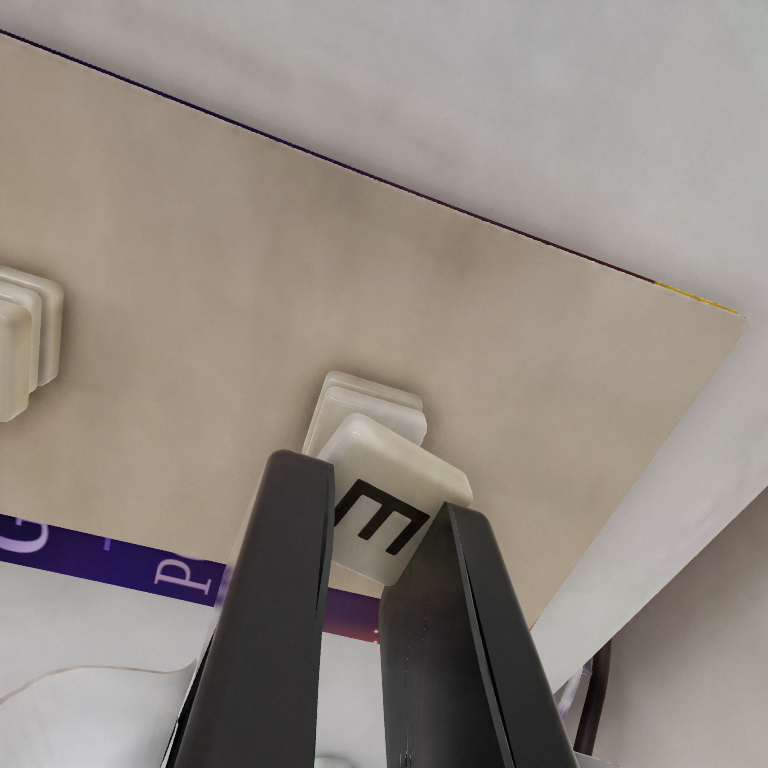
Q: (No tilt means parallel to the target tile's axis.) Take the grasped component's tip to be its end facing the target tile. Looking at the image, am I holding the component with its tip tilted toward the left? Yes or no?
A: Yes
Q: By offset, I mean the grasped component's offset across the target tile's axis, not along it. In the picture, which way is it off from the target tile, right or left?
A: right
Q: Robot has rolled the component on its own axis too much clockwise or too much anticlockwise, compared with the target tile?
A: clockwise
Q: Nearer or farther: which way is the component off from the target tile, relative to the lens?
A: Nearer
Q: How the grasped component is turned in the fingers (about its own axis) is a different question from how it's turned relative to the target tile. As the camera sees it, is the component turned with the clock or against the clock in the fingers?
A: with
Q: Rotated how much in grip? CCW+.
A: -11.9°
